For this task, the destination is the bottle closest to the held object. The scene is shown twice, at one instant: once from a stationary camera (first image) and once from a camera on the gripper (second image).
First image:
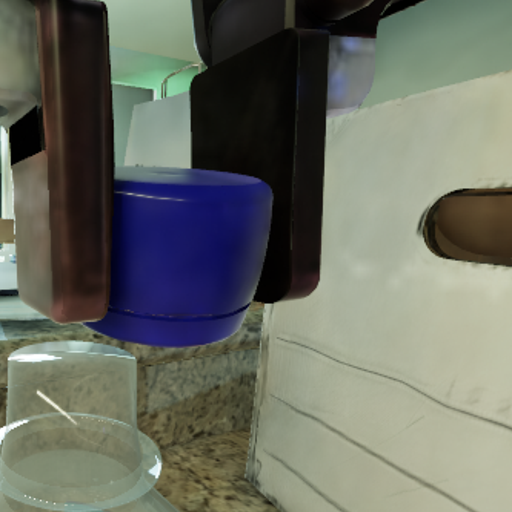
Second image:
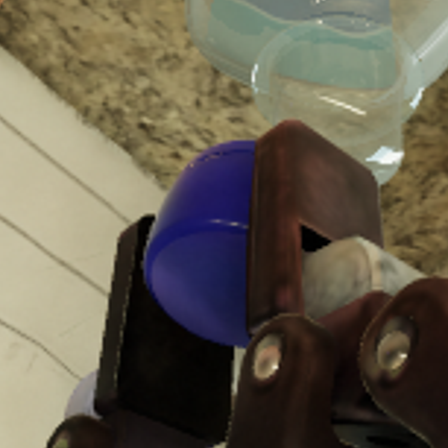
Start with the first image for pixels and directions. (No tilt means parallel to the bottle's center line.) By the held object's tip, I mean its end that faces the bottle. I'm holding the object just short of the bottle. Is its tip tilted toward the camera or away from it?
Away from the camera.

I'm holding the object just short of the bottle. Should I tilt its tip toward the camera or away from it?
Toward the camera.

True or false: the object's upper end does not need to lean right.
true

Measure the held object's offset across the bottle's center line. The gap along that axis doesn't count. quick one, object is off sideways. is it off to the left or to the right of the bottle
to the right

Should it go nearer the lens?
No

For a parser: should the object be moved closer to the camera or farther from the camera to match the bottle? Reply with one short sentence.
It should be moved farther from the camera.

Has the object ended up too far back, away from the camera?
No
